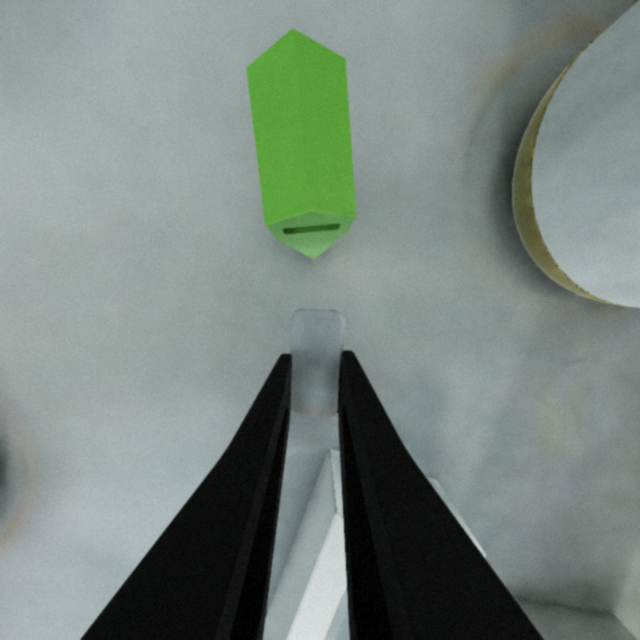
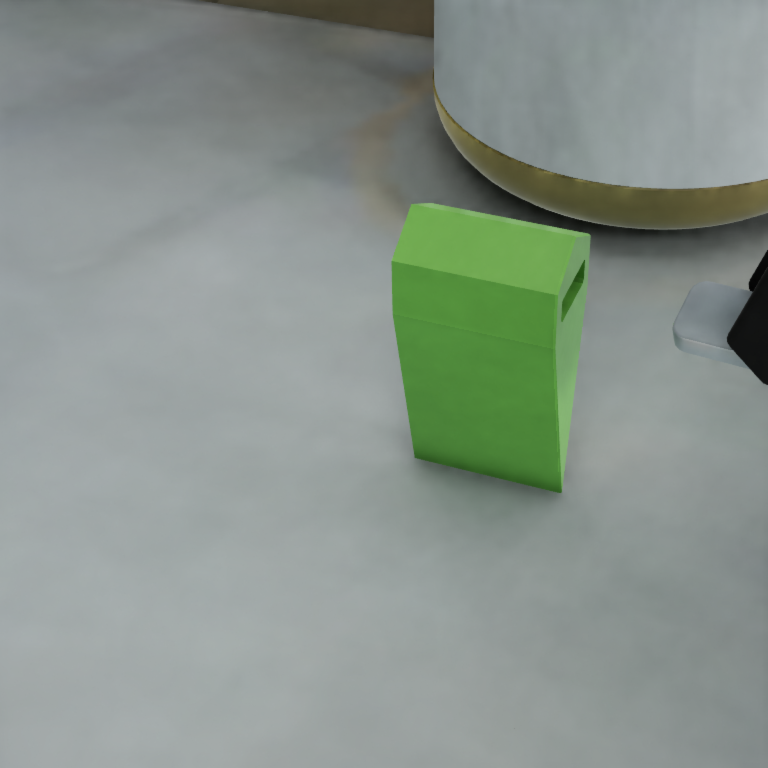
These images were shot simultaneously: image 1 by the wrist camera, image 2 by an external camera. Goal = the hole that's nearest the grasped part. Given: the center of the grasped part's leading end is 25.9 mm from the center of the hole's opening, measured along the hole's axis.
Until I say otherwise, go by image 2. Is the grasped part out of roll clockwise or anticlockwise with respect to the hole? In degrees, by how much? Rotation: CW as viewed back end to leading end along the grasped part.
Anticlockwise, 17 deg

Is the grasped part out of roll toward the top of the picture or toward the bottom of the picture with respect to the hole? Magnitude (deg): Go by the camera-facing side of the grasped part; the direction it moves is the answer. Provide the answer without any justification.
Down, 17 deg

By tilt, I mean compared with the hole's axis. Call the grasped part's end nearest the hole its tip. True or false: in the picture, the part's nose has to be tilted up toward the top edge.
False

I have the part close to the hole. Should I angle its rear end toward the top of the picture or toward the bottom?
Top

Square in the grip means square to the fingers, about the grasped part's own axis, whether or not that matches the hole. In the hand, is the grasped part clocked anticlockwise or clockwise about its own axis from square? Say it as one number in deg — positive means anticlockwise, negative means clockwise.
18

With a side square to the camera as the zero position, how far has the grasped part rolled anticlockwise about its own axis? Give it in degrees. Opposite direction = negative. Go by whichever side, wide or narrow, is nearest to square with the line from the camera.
-36

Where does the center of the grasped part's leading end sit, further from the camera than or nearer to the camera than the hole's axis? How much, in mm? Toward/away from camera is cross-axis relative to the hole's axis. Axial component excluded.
Nearer, 0.2 mm

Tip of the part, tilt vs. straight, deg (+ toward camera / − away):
-8°

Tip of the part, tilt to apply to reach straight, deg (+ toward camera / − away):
8°

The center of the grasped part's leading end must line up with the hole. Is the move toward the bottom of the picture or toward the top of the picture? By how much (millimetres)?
Down, 0.1 mm
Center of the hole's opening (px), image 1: [311, 229]
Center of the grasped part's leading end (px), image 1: [318, 309]
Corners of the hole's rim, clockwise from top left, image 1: [281, 228], [340, 223], [338, 229], [284, 234]
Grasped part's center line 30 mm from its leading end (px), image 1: [315, 395]
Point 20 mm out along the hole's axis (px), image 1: [317, 291]
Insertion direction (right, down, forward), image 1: [-0.09, -0.99, -0.12]
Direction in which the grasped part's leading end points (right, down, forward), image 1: [0.04, -1.00, -0.07]
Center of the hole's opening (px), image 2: [573, 291]
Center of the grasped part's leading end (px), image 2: [682, 313]
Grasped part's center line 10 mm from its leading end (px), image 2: [723, 323]
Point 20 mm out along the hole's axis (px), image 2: [656, 308]
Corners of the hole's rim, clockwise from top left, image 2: [585, 258], [583, 281], [561, 324], [562, 300]
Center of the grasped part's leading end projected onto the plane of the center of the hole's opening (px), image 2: [573, 290]
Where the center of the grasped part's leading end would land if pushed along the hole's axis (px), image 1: [311, 229]
